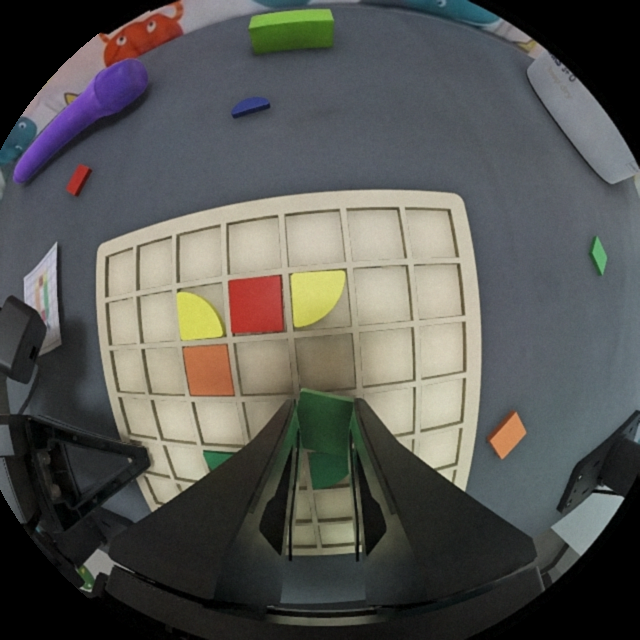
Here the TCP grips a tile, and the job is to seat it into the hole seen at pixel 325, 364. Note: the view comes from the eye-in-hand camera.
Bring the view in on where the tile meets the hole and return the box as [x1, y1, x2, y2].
[230, 290, 440, 500]
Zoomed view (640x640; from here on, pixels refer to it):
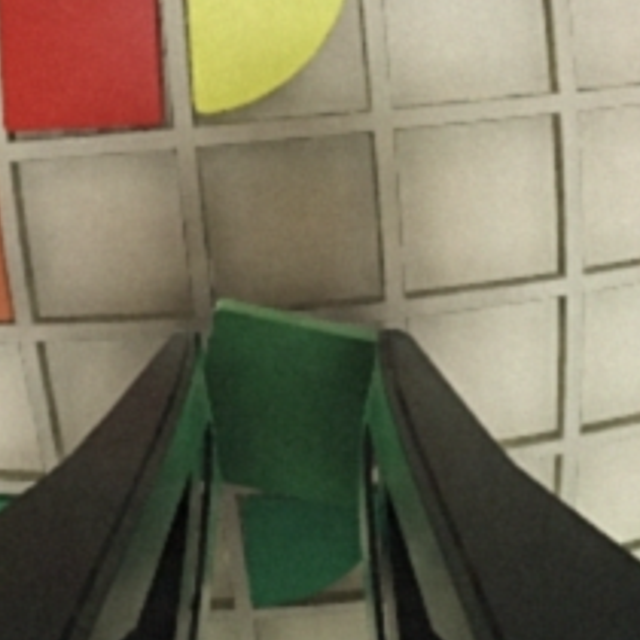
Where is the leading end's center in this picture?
(290, 400)
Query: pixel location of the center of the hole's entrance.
(292, 226)
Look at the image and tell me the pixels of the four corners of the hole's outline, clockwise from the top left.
(196, 147), (373, 131), (385, 301), (214, 316)
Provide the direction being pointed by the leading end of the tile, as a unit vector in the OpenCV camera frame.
[0.02, -0.02, 1.00]
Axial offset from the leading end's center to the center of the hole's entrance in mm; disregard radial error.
Hard to tell when looking along the axis: probably 14 to 27 mm. A side view would help.
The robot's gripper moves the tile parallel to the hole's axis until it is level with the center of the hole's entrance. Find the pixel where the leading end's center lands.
(289, 356)
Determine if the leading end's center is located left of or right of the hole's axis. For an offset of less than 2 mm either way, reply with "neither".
neither
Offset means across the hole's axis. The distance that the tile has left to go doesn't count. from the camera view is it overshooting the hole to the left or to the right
to the left
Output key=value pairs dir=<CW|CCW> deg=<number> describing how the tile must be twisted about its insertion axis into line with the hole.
dir=CCW deg=18
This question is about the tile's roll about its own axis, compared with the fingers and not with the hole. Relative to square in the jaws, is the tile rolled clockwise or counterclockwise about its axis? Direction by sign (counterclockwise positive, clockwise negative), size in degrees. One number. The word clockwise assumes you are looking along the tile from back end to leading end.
-14
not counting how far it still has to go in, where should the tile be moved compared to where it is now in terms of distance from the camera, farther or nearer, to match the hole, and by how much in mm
nearer, 21.1 mm
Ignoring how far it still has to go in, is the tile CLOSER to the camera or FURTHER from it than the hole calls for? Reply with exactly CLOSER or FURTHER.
FURTHER
